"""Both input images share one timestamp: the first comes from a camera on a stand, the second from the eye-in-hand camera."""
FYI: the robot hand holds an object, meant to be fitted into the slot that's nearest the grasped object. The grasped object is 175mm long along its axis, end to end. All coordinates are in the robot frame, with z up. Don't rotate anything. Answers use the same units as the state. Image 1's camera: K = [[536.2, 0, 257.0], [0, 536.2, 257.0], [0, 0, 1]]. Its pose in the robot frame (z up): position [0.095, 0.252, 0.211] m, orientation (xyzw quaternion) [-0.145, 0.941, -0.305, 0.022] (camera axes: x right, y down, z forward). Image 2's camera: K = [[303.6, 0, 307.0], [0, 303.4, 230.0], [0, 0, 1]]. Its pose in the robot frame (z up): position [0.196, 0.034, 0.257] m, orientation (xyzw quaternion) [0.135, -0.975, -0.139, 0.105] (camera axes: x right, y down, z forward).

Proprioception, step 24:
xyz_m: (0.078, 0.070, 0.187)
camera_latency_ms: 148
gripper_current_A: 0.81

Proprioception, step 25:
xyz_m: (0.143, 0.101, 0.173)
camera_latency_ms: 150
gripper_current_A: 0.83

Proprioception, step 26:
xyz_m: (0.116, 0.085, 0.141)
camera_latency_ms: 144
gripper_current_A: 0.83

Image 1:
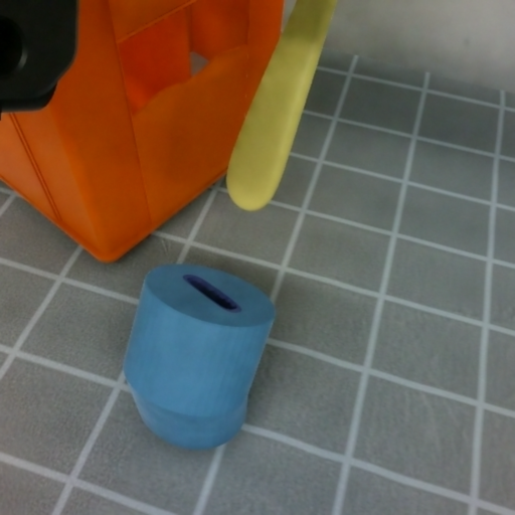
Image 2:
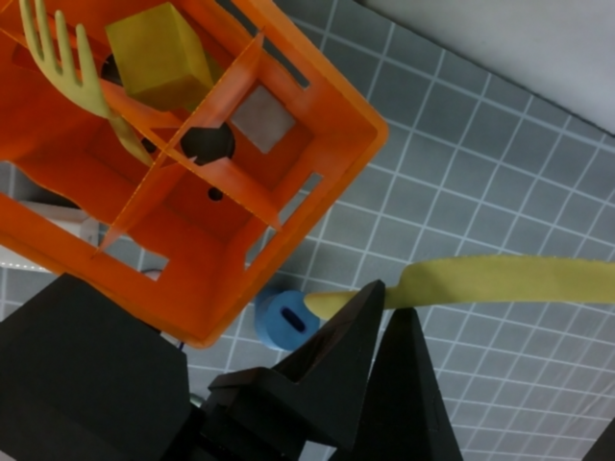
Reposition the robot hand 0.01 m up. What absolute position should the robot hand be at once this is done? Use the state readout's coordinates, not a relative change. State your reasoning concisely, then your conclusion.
Now at (0.116, 0.085, 0.141)
Move by (0.000, 0.000, 0.010)
x: 0.116 + 0.000 = 0.116
y: 0.085 + 0.000 = 0.085
z: 0.141 + 0.010 = 0.151
=> (0.116, 0.085, 0.151)
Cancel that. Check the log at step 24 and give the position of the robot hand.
(0.078, 0.070, 0.187)
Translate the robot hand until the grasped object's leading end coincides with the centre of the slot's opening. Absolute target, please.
(0.119, 0.109, 0.121)
